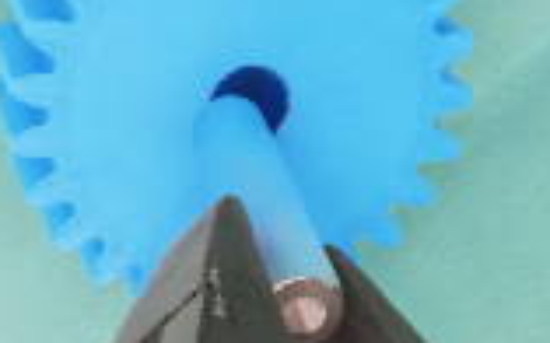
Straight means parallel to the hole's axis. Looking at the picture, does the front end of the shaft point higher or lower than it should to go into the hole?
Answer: higher
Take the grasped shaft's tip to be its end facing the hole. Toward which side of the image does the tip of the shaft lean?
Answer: Right
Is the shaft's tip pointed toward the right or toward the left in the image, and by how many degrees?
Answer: Toward the right, 4°
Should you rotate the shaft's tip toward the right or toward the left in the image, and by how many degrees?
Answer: Toward the left, 4°
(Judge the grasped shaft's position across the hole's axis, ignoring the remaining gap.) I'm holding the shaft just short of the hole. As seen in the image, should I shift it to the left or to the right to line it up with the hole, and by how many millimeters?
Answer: To the right, 5.9 mm
